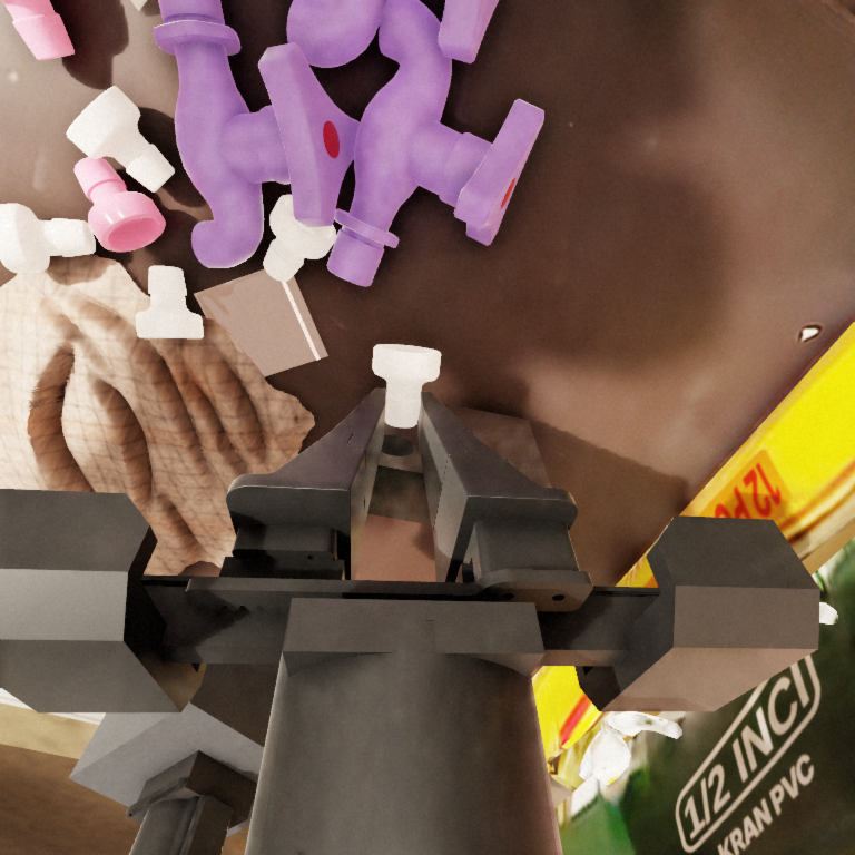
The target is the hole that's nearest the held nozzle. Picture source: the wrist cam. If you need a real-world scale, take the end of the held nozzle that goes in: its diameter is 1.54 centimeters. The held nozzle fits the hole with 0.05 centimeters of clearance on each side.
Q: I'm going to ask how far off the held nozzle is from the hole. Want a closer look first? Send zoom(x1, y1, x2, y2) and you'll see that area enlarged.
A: zoom(310, 310, 480, 480)
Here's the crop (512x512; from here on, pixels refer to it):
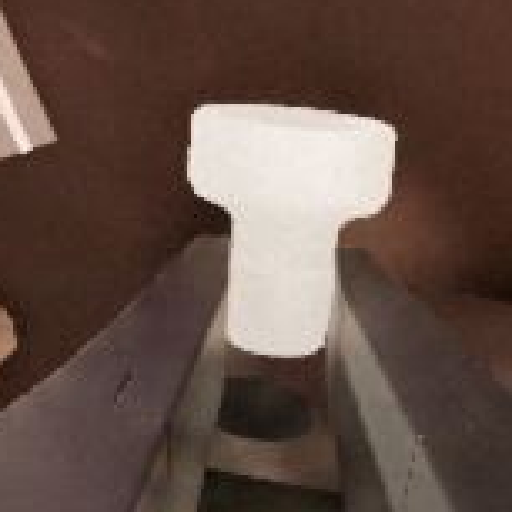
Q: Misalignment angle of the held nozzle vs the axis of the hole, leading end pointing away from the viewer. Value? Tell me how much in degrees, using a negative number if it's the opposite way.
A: -10
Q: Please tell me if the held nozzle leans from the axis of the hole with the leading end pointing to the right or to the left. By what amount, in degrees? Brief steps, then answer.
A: Leading end at (274, 343)
20 mm back along its center line: (289, 186)
If it were straight, that would be at (301, 195)
The difference has a component of 13.7 px to the left
At about 8.29 px/mm, that's 13.7 / 8.29 = 1.7 mm
Its rear end leans asin(1.7 / 20) = 5° that way, so its leading end points to the right
=> 5° right
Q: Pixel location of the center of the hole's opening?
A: (256, 408)
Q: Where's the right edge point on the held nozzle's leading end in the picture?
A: (323, 348)
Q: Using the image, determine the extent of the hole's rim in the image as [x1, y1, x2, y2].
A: [192, 377, 319, 441]
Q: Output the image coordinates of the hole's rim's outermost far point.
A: (261, 379)
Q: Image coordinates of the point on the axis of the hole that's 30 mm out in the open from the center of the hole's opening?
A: (295, 190)
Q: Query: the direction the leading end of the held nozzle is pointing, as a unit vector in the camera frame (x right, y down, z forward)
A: [-0.10, 0.96, 0.27]
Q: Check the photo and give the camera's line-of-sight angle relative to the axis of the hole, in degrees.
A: 62
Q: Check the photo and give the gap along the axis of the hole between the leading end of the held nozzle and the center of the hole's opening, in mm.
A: 9.4
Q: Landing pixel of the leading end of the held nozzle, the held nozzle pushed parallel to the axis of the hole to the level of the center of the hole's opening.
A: (263, 408)
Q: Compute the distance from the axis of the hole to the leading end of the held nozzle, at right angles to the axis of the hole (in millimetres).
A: 0.9
